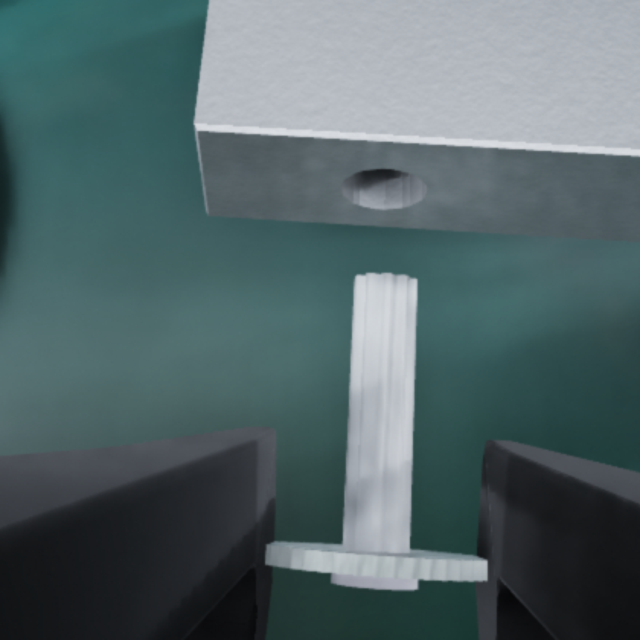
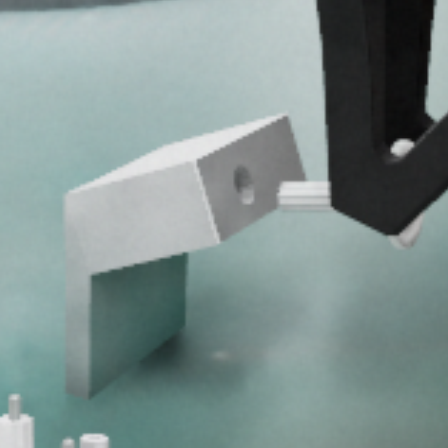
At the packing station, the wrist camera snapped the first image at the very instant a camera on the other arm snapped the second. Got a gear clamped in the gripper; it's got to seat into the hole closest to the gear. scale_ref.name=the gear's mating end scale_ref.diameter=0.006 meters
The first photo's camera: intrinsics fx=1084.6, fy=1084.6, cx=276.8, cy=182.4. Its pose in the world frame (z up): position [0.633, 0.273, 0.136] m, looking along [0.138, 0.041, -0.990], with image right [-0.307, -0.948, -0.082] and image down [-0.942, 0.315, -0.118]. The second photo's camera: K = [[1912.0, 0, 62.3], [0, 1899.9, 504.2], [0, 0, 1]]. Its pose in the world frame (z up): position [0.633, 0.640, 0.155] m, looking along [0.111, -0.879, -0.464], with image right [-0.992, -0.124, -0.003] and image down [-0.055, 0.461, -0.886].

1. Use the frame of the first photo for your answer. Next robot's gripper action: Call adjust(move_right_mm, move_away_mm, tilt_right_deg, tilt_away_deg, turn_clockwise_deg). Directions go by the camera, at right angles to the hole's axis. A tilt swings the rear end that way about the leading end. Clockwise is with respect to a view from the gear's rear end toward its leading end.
adjust(-0.4, -4.5, 1, -12, 0)

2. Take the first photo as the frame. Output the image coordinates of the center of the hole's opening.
(383, 189)

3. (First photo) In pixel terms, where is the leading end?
(385, 279)

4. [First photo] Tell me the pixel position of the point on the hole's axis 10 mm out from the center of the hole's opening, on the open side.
(381, 287)

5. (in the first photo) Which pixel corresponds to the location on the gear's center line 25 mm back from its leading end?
(375, 557)

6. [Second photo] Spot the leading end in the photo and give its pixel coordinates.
(283, 197)

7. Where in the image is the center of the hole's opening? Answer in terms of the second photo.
(244, 184)

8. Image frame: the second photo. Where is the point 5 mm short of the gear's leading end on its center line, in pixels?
(307, 196)

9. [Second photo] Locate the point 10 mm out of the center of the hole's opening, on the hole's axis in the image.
(288, 173)

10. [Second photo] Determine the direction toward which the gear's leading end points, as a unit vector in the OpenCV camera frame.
[-0.87, -0.06, 0.49]

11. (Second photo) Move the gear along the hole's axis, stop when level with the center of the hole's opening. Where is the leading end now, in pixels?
(252, 205)

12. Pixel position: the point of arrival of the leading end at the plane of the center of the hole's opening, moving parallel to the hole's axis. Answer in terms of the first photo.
(387, 211)
